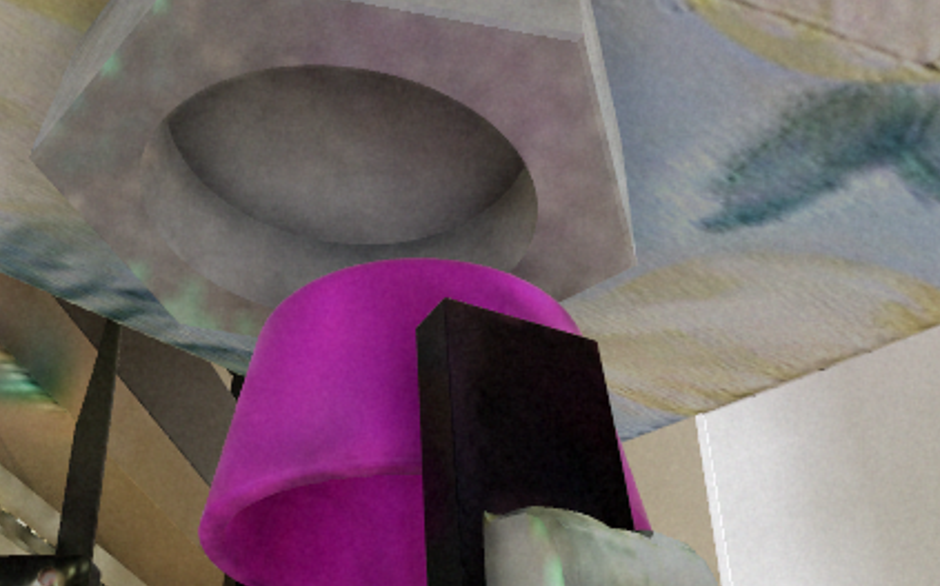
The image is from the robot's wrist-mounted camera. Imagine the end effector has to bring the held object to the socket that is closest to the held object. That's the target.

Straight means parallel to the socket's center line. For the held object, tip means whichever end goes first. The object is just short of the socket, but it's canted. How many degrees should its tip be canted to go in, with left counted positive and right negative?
-3.4°

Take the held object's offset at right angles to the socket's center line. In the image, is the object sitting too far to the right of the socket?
Yes

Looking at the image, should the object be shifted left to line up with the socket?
Yes

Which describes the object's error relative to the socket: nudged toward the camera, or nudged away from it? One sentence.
It's nudged away from the camera.
